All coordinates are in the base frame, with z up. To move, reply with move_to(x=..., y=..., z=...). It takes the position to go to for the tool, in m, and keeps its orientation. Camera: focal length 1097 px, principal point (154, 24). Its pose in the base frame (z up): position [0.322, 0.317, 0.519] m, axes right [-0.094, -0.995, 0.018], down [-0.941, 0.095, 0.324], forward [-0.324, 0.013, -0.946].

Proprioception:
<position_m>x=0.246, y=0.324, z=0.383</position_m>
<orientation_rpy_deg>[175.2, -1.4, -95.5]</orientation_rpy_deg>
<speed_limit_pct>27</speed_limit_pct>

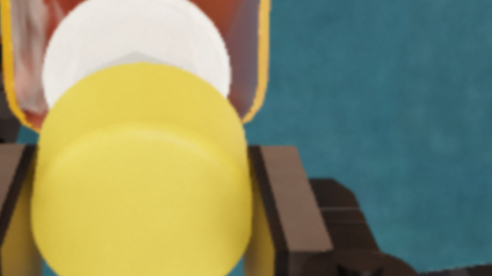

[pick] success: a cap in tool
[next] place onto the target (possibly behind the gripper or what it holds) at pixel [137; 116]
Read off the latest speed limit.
27%
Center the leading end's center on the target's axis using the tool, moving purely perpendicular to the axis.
move_to(x=0.246, y=0.325, z=0.383)
